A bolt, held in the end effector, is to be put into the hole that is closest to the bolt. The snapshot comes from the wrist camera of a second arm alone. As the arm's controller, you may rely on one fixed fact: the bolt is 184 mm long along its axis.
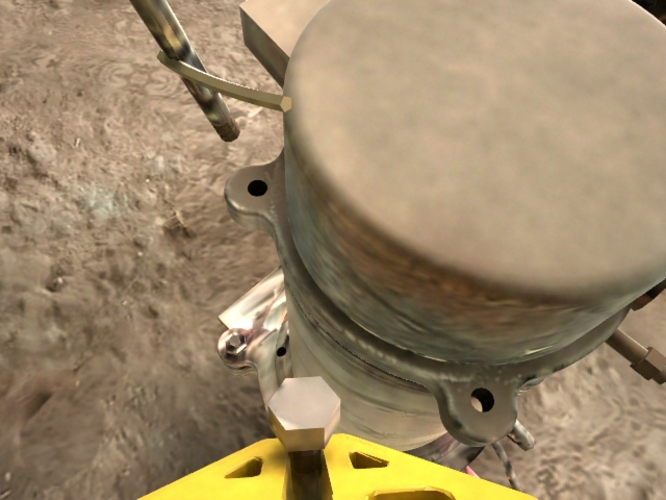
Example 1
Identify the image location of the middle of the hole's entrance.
(257, 188)
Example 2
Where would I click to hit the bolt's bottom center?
(230, 133)
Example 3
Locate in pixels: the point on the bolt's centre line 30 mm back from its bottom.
(179, 50)
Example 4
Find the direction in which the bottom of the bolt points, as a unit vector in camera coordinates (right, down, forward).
[0.15, 0.33, 0.93]
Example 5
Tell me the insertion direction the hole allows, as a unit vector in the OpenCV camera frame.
[-0.04, 0.46, 0.89]
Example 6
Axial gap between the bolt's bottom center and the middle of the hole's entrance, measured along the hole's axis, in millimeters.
27.0 mm
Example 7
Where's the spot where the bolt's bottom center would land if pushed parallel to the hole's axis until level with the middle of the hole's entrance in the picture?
(242, 194)
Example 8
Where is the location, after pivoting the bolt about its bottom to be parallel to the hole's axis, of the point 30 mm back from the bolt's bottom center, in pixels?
(210, 33)
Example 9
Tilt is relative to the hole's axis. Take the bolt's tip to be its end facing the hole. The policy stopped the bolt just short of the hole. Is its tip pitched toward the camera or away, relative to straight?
Its tip is pitched away from the camera.
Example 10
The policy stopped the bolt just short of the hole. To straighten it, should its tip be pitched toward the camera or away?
Its tip should be pitched toward the camera.
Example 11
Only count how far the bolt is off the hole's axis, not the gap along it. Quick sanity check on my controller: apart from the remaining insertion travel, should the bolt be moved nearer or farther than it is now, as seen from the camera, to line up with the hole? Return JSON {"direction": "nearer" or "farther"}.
{"direction": "farther"}
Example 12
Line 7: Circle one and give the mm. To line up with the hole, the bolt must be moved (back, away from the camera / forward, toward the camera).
Back, away from the camera, 1.4 mm
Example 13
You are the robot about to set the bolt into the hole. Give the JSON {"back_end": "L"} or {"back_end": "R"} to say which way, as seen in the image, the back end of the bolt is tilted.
{"back_end": "L"}
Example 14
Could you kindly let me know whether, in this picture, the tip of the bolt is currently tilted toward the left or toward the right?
The tip is tilted toward the right.
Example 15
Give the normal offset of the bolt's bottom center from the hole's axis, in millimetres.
4.7 mm
